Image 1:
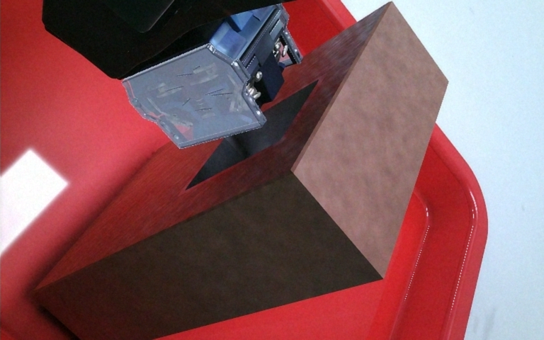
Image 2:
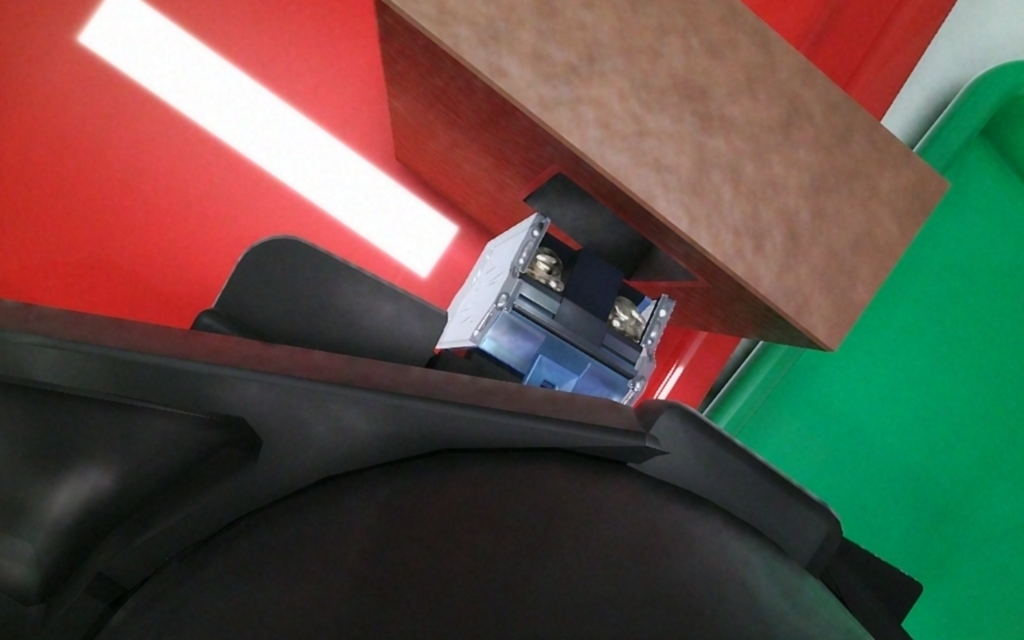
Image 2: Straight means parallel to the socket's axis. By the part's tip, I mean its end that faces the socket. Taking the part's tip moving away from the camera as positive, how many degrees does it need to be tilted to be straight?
-9°
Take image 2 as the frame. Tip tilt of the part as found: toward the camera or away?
As found, the tip is tilted 9° away from the camera.
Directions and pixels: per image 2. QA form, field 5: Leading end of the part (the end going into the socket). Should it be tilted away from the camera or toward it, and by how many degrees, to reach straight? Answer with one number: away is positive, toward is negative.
-9°
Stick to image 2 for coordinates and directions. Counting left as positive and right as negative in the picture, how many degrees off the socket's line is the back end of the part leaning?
-8°
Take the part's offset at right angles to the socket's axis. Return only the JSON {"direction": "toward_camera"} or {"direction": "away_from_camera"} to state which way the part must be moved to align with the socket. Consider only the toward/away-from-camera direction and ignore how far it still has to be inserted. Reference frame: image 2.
{"direction": "away_from_camera"}
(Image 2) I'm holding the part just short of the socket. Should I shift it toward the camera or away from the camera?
I should shift it away from the camera.
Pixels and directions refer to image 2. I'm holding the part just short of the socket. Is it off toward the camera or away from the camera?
It's off toward the camera.
